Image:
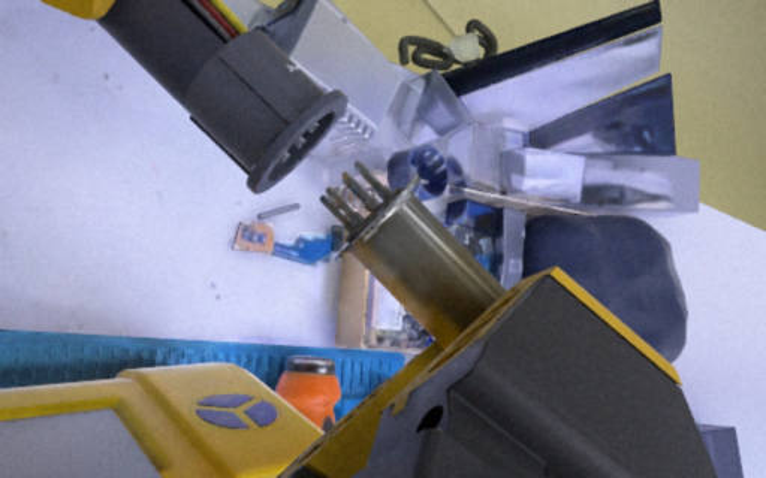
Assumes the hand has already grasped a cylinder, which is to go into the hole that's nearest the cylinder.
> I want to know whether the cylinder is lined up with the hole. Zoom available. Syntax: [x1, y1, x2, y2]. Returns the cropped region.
[230, 80, 490, 340]
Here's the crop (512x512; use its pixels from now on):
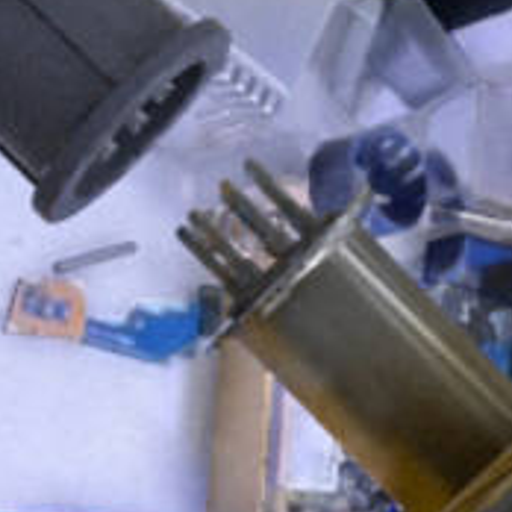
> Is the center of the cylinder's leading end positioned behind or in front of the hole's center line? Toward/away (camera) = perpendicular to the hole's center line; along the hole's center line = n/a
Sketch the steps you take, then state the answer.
Leading end at (213,193), hole at (141,130)
Gap along the axis ≈ 9.8 mm
Pushed straight in, it lands at (156,137)
Its miss has a component of 16.2 px away from the viewer
Scale that way ≈ 1.33 px/mm
Offset = 16.2 / 1.33 = 12.2 mm
So: Behind
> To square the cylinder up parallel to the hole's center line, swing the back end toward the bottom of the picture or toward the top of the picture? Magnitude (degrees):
Up, 2°
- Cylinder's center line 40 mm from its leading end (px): (439,426)
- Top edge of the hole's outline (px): (206,63)
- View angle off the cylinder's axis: 86°
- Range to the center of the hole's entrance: 15.8 cm
